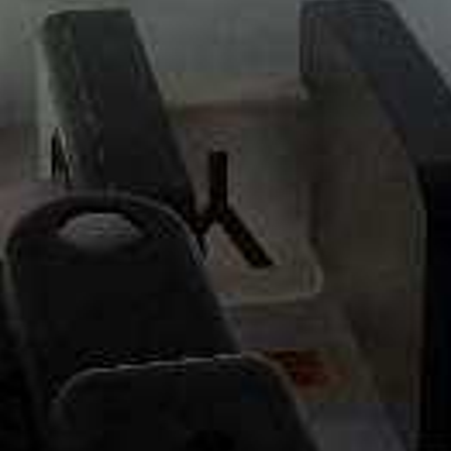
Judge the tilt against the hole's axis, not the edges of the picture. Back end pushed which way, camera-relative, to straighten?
Away from the camera.

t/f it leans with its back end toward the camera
true

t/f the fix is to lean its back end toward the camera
false

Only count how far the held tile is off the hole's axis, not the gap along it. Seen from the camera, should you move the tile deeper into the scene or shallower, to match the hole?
Shallower

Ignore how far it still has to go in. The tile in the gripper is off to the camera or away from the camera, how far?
Away from the camera, 3 mm.
